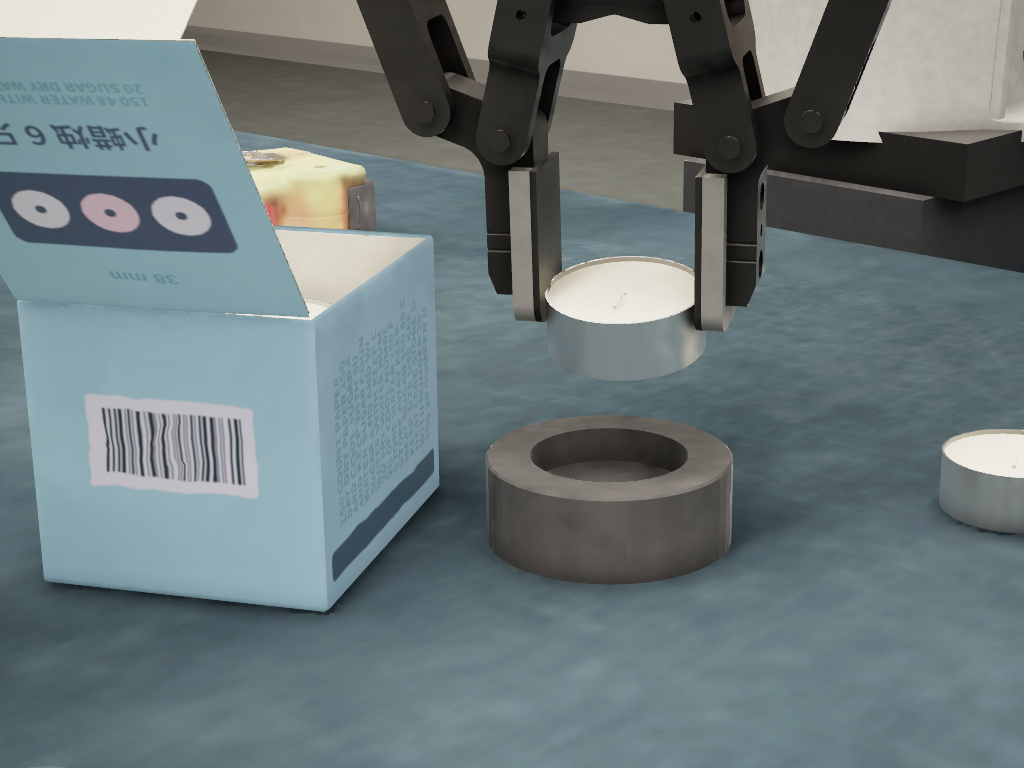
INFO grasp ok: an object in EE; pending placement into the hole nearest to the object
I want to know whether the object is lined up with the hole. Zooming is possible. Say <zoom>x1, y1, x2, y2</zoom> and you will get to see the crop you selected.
<zoom>440, 200, 820, 580</zoom>
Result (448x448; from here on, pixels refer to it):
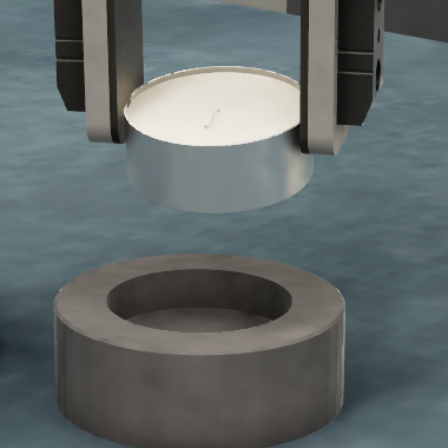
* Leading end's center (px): x=220, y=171
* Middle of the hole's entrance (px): x=199, y=299
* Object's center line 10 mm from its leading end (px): x=218, y=127
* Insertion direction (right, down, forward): [0.01, 0.95, 0.31]
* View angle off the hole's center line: 70°
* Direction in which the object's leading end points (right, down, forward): [0.06, 0.88, 0.46]
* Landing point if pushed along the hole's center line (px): x=219, y=317
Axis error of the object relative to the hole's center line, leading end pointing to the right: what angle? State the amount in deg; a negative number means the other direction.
2
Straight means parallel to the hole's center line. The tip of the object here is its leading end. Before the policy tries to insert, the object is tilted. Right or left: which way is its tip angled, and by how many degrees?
Right, 2 degrees
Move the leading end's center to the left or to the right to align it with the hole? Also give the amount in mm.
4.3 mm left
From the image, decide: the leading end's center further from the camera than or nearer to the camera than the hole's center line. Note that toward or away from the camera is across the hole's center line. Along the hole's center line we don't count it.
Nearer
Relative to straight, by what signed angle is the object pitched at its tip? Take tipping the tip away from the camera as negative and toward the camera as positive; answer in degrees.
-10°
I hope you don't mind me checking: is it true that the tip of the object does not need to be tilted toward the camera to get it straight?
No
